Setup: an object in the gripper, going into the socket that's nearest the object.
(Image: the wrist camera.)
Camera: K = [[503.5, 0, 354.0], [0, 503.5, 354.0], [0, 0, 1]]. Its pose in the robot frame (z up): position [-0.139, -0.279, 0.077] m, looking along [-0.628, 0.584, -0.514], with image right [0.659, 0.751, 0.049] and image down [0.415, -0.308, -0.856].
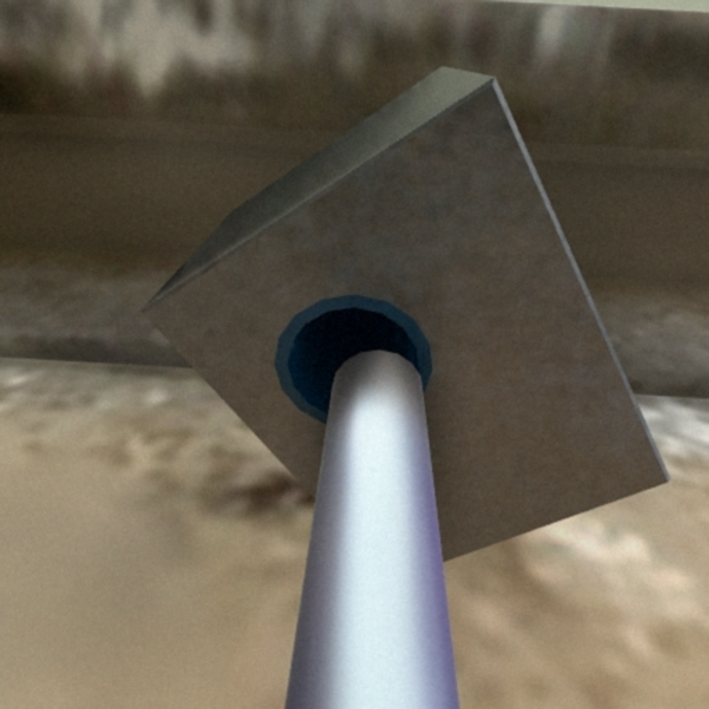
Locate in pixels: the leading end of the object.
(377, 388)
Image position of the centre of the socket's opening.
(353, 367)
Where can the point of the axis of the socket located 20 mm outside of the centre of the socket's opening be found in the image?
(344, 483)
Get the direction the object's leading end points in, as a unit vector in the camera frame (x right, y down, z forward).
[0.05, -0.52, 0.86]
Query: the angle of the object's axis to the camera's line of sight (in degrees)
35
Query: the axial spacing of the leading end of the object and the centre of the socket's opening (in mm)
1.3
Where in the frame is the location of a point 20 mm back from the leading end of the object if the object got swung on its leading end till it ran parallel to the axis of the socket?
(377, 512)
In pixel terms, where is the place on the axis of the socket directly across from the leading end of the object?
(352, 372)
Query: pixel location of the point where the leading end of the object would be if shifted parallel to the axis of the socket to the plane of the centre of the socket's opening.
(377, 382)
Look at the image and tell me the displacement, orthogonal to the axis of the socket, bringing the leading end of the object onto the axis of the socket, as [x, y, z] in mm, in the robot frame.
[-2.2, -2.3, 2.2]
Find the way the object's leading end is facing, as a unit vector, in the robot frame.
[-0.72, 0.69, 0.00]
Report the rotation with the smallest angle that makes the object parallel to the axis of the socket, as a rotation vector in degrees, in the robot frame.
[0, 0, 0]
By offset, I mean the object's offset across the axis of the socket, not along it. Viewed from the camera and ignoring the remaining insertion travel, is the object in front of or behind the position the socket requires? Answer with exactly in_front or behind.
behind
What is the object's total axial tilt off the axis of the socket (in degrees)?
0
